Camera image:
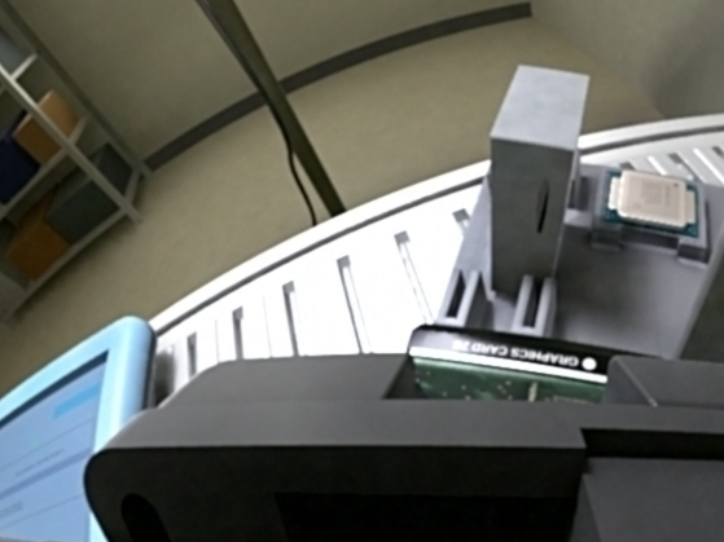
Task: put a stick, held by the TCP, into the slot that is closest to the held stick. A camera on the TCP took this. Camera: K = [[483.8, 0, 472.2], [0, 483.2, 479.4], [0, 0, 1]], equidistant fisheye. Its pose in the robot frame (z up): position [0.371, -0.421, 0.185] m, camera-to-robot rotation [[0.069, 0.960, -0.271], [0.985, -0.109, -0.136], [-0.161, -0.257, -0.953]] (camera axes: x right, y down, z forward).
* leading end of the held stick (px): [531, 398]
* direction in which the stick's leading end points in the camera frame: [0.23, -0.95, 0.22]
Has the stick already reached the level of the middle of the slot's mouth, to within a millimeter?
no
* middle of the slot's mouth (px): [541, 207]
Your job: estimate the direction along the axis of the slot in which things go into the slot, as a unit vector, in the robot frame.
[-0.95, 0.30, 0.00]
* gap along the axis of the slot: 81.9 mm
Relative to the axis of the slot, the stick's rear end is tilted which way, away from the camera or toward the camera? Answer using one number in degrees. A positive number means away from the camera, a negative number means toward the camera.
0
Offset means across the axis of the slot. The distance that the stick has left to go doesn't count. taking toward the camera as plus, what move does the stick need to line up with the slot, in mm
+6.9 mm
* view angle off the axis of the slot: 44 degrees
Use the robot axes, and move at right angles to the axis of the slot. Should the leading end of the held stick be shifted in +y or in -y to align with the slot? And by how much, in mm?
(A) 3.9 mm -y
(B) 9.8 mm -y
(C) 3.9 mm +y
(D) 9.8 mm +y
B
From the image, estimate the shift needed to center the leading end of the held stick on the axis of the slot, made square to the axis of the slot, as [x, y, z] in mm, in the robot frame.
[-3.1, -9.8, 8.8]
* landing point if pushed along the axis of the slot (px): [567, 224]
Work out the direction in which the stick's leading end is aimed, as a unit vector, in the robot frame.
[-0.95, 0.30, 0.00]
